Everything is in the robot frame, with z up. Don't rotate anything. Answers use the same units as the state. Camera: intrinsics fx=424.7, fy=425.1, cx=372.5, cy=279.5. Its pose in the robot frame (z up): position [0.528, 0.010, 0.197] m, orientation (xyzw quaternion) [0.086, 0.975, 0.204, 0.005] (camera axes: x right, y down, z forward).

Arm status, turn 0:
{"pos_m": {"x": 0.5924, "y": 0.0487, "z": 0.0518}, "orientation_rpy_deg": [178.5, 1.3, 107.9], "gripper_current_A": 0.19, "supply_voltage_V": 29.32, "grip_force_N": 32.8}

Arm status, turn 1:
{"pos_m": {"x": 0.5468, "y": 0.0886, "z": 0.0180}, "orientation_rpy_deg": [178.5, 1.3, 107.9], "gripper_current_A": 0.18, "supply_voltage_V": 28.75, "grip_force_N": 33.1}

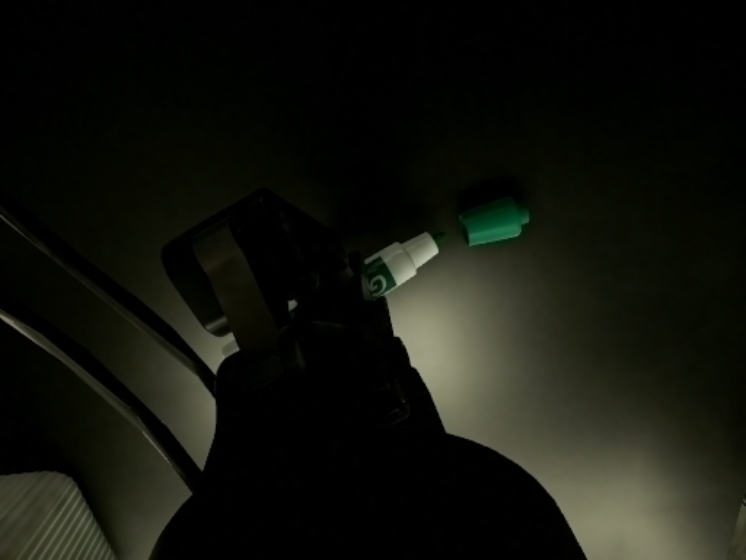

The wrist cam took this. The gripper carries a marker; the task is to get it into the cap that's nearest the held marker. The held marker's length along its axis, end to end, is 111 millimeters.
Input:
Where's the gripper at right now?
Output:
{"x": 0.5468, "y": 0.0886, "z": 0.0180}

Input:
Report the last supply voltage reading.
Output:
28.75 V

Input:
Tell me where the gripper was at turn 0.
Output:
{"x": 0.5924, "y": 0.0487, "z": 0.0518}
